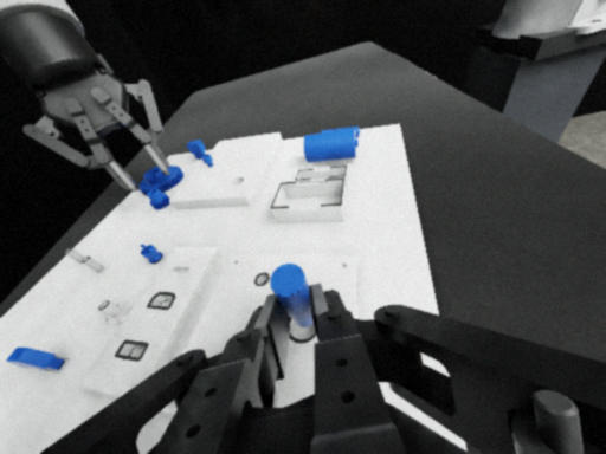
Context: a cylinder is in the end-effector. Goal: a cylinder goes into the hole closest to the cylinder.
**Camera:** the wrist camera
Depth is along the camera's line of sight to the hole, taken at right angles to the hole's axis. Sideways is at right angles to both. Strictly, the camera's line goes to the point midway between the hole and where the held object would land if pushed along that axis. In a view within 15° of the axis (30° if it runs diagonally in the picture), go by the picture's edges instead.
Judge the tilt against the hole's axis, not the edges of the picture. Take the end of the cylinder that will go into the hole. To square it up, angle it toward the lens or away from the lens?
Toward the lens

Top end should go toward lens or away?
away

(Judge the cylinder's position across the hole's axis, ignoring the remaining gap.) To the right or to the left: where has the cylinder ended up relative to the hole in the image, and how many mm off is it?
To the right, 5 mm

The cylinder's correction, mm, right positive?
-5 mm

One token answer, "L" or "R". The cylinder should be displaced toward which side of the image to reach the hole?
L
